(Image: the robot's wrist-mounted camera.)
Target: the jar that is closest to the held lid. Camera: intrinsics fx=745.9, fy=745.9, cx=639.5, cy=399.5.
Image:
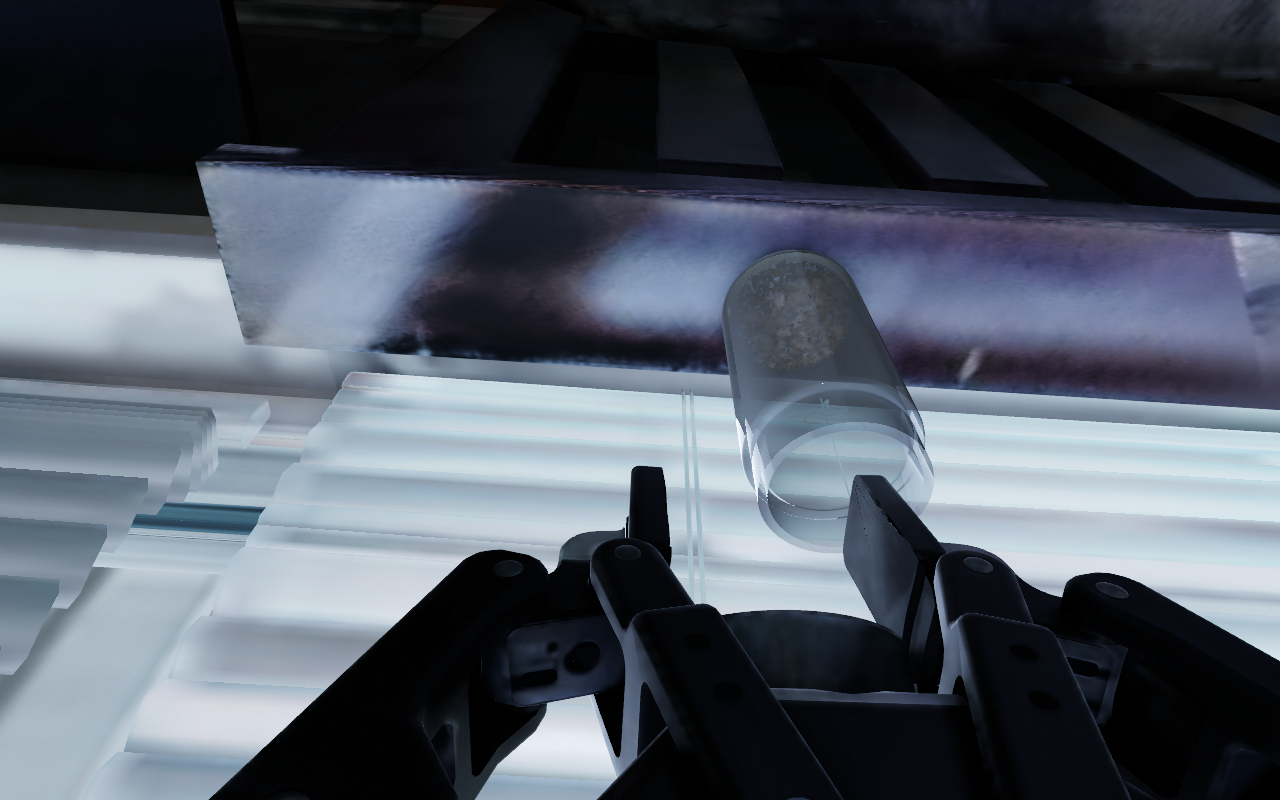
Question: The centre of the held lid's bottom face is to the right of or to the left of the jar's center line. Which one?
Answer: left
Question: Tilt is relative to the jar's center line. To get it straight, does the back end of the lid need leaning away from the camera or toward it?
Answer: Toward the camera
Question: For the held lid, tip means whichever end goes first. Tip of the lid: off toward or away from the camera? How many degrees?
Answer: Toward, 19°
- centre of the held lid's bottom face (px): [777, 653]
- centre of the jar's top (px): [845, 492]
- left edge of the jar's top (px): [758, 509]
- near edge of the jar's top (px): [832, 423]
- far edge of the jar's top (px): [855, 552]
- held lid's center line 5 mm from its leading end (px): [779, 682]
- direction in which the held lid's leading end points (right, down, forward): [0.04, -0.81, 0.59]
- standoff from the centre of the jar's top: 40.0 mm
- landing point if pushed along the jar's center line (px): [754, 503]
